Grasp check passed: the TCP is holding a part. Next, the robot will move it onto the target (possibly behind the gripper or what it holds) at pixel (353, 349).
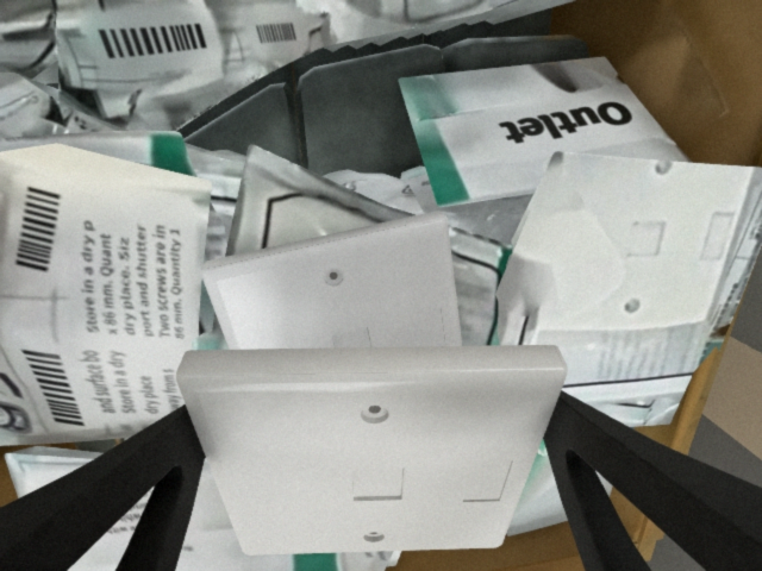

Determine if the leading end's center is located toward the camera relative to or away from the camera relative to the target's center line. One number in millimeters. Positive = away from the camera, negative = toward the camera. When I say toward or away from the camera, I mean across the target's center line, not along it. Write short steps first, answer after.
Leading end at (373, 455), target at (353, 349)
Gap along the axis ≈ 47.4 mm
Pushed straight on, it lands at (355, 367)
Its miss has a component of 18.0 px away from the camera
Scale that way ≈ 2.2 px/mm
Offset = 18.0 / 2.2 = 8.2 mm
Answer: +8.2
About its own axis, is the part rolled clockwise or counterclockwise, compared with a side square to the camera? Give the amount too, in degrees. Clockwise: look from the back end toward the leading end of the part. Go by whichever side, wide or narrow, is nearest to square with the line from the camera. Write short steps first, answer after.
Across its leading end, its midline runs from (221, 459) to (522, 452)
Square to the camera, that would run from (221, 460) to (523, 451)
So it's rolled about 1° clockwise
Answer: Clockwise, 1°
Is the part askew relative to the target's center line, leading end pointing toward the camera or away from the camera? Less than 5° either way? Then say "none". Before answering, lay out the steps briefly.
If it were straight, the part would be seen about 44° from end-on
It's seen about 58° from end-on
Its back end leans 58 - 44 = 14° away from the camera, so its leading end points toward the camera
Answer: Toward
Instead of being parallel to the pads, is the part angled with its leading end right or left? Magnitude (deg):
0°
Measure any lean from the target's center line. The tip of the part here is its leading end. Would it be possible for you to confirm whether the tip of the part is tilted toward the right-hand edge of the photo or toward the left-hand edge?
It is tilted toward the right-hand edge.
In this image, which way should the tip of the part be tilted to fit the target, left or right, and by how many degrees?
Left, 9 degrees
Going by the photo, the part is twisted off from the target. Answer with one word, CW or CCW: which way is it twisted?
CW
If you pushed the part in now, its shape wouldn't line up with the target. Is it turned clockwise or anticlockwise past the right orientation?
It's turned clockwise past it.
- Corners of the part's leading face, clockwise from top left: (182, 350), (560, 344), (497, 524), (246, 531)
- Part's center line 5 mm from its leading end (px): (374, 471)
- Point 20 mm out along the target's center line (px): (359, 379)
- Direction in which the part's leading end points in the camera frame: [-0.03, -0.59, 0.80]
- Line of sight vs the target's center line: 31°
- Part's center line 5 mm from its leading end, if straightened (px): (376, 468)
